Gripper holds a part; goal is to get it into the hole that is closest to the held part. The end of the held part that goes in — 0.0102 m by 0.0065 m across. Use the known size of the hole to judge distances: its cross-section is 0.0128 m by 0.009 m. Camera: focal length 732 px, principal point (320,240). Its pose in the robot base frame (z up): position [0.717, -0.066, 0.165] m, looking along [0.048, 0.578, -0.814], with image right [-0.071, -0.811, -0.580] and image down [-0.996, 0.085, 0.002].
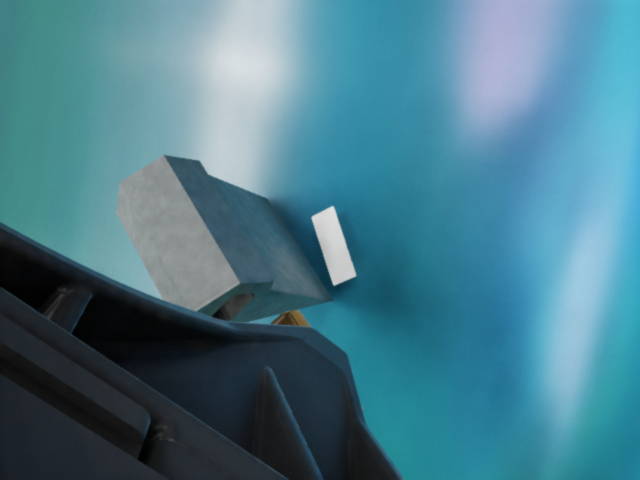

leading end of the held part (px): (278,320)
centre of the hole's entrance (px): (229,310)
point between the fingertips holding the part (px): (305,358)
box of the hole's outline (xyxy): [200, 292, 258, 327]
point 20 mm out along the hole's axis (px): (272,383)
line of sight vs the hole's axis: 69°
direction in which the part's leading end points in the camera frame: [-0.55, -0.78, 0.30]
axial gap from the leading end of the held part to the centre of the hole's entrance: 7.5 mm
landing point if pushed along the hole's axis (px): (262,294)

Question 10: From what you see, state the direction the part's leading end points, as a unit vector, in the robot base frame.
[0.83, 0.56, 0.07]

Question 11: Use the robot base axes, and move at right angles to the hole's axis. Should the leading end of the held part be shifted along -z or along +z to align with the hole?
+z

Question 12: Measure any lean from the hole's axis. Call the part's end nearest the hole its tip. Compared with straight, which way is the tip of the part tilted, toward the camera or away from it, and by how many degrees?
Toward the camera, 4°

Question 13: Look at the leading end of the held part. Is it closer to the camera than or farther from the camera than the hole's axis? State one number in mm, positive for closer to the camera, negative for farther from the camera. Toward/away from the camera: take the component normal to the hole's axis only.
-2.2

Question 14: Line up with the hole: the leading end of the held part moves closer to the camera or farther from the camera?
closer

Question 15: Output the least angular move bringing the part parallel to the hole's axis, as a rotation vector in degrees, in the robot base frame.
[-2, 3, 0]

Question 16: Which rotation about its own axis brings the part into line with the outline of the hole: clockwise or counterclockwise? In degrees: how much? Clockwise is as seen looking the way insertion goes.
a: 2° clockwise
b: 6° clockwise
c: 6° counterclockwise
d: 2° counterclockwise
c

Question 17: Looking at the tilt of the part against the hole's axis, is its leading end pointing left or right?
left

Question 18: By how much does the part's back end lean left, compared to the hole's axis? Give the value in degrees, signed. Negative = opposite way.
-2
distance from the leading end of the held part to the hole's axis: 8.7 mm
